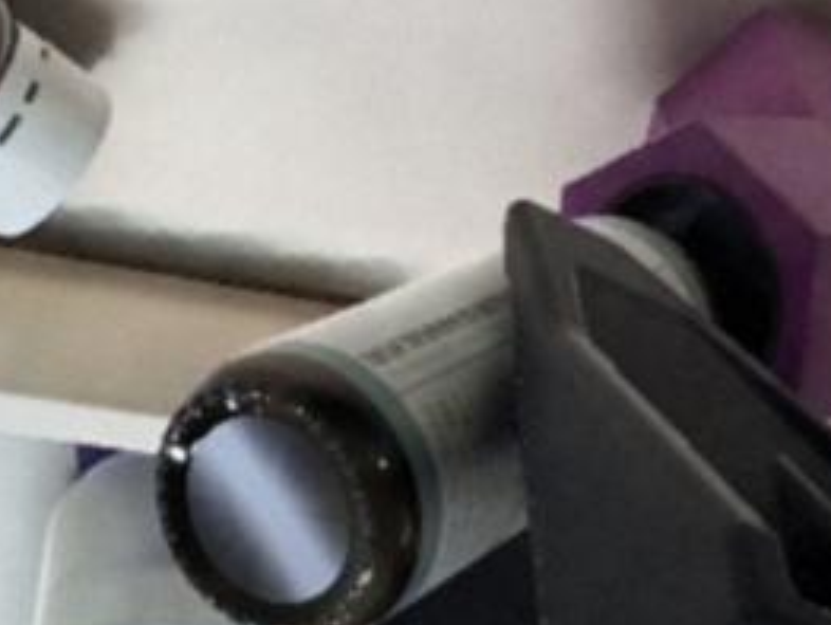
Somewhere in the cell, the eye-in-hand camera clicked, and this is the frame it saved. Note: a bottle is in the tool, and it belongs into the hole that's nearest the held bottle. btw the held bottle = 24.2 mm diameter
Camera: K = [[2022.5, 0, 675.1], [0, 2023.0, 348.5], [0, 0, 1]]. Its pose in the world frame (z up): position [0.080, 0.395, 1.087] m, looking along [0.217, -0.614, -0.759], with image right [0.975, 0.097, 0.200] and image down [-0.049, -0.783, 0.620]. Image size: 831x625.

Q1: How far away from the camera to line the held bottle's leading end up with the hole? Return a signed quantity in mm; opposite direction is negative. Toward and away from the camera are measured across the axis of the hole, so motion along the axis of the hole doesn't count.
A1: -0.4
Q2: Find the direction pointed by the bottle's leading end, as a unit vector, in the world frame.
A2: [0.61, -0.31, -0.73]
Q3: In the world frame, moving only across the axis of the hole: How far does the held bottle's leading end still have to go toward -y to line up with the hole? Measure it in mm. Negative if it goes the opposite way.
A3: -0.7
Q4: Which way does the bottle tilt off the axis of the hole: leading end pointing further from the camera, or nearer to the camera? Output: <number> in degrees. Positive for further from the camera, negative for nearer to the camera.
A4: 10
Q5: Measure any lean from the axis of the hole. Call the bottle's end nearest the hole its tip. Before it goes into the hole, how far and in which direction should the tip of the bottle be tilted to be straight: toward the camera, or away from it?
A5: 10° toward the camera
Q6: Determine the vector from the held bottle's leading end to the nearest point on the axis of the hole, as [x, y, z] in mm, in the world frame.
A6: [0.2, 0.7, -0.2]
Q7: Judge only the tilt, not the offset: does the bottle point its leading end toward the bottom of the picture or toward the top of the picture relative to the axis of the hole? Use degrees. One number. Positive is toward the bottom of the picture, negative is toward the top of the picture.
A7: -10
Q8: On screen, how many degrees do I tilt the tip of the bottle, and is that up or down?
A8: 10°, down
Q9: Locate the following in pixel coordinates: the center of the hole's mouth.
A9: [674, 300]
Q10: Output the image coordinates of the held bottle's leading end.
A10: [650, 309]
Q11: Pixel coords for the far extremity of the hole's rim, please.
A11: [583, 310]
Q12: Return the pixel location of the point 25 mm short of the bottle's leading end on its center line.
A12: [539, 367]
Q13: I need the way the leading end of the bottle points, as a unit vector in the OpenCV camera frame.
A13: [0.42, -0.24, 0.88]
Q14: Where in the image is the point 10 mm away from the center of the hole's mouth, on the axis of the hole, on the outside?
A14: [618, 306]
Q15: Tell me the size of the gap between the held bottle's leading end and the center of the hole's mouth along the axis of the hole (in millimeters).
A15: 3.9
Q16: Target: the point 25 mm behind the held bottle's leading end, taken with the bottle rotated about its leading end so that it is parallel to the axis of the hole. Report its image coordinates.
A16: [498, 325]
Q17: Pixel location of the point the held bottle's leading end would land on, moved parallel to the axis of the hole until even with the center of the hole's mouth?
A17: [671, 307]
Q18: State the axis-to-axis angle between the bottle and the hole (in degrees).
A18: 14
